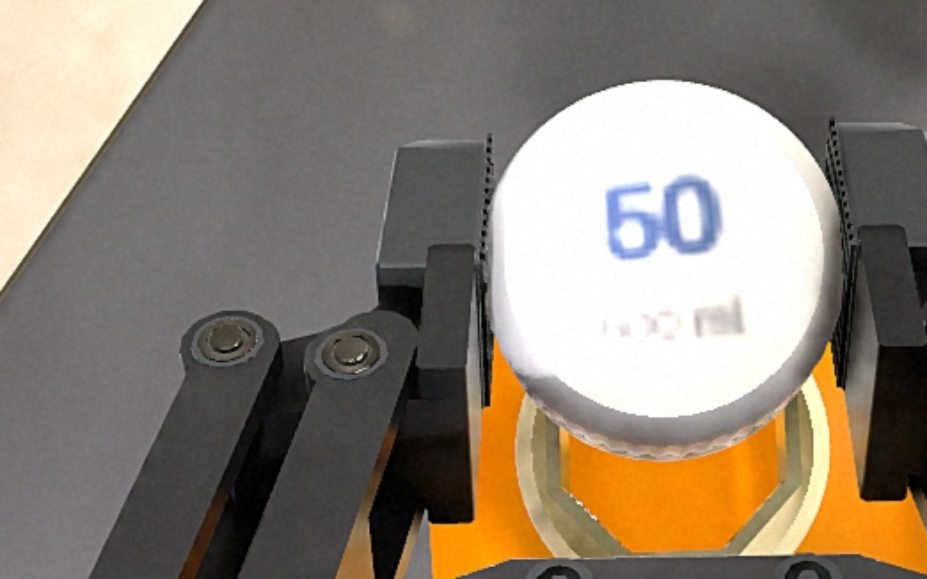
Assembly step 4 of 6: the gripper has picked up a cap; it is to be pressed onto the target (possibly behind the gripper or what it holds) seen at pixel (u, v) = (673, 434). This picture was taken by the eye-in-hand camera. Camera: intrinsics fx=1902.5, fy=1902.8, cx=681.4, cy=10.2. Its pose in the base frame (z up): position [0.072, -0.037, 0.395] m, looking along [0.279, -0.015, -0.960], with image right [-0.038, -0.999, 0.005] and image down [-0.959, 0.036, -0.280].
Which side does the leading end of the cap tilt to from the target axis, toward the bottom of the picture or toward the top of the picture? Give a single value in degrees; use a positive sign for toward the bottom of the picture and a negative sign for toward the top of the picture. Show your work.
Leading end at [662, 289]
20 mm back along its center line: [663, 255]
If it were straight, that would be at [660, 257]
The difference has a component of 1.9 px toward the top of the picture
At about 11.54 px/mm, that's 1.9 / 11.54 = 0.2 mm
Its tail end leans asin(0.2 / 20) = 1° that way, so its leading end points toward the bottom of the picture
Final answer: 1

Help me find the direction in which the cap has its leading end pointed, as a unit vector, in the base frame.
[-0.01, 0.01, -1.00]

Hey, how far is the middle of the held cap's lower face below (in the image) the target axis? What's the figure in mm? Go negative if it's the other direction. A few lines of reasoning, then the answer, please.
Leading end at [662, 289], target at [673, 434]
Gap along the axis ≈ 5.6 mm
Pushed straight on, it lands at [662, 297]
Its miss has a component of 136.7 px toward the top of the picture
Scale that way ≈ 10.3 px/mm
Offset = 136.7 / 10.3 = 13.3 mm
Final answer: -13.3

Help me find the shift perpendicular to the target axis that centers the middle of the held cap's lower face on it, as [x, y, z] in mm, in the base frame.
[-13.3, -0.6, 0.0]

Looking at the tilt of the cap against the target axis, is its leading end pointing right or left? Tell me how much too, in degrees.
Left, 1 degree

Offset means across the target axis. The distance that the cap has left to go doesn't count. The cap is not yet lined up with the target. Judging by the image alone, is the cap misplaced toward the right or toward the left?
Toward the left

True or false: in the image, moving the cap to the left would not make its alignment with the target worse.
False

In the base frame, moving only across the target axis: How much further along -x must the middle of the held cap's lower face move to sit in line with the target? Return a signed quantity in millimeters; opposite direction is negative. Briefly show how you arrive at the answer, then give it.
Move right ≈ 1.1 mm, along [-0.04, -1.00, 0.00]
Move toward the bottom of the picture ≈ 13.3 mm, along [-1.00, 0.04, 0.00]
x: 1.1 × -0.04 + 13.3 × -1.0 = -13.3 mm
Final answer: 13.3
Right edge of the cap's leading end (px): [829, 289]
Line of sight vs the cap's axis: 8 degrees
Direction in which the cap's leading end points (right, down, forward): [-0.02, 0.29, 0.96]
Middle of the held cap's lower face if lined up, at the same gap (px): [673, 430]
